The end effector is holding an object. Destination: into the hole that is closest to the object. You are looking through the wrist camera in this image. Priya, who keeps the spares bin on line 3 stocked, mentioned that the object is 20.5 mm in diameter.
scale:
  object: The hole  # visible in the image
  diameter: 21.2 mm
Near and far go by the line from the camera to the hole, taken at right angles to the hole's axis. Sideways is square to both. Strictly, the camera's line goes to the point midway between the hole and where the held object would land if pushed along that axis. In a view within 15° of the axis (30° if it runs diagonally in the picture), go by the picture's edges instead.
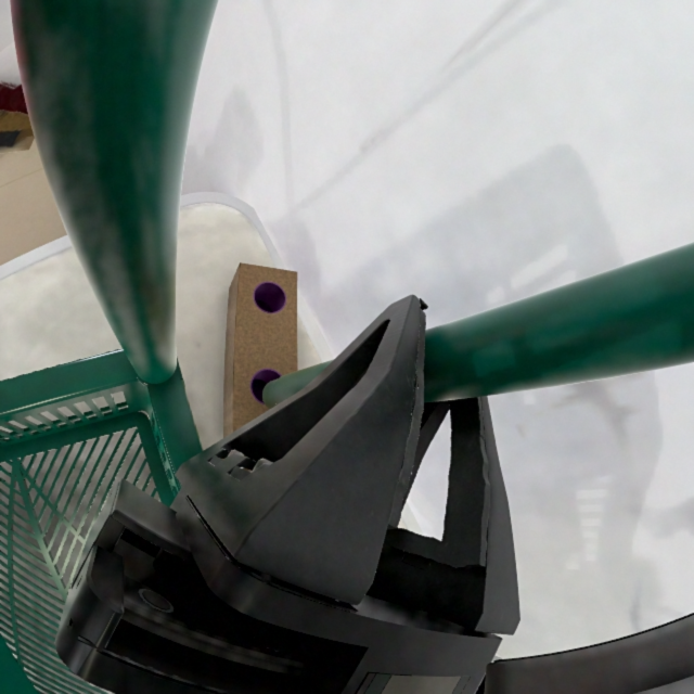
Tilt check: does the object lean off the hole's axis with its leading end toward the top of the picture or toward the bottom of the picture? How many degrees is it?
up, 6°
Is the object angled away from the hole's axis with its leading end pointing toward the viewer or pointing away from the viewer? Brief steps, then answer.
Leading end at [277, 395]
50 mm back along its center line: [317, 388]
If it were straight, that would be at [308, 379]
The difference has a component of 3.0 px away from the viewer
At about 2.04 px/mm, that's 3.0 / 2.04 = 1.5 mm
Its tail end leans asin(1.5 / 50) = 2° that way, so its leading end points toward the viewer
=> toward
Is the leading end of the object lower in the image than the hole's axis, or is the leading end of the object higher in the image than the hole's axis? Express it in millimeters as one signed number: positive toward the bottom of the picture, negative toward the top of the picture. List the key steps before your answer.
Leading end at [277, 395], hole at [268, 386]
Gap along the axis ≈ 16.1 mm
Pushed straight in, it lands at [270, 399]
Its miss has a component of 11.9 px toward the bottom of the picture
Scale that way ≈ 1.63 px/mm
Offset = 11.9 / 1.63 = 7.3 mm
=> +7.3
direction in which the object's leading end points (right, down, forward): [-0.53, 0.19, 0.83]
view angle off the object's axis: 21°
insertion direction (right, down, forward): [-0.45, 0.27, 0.85]
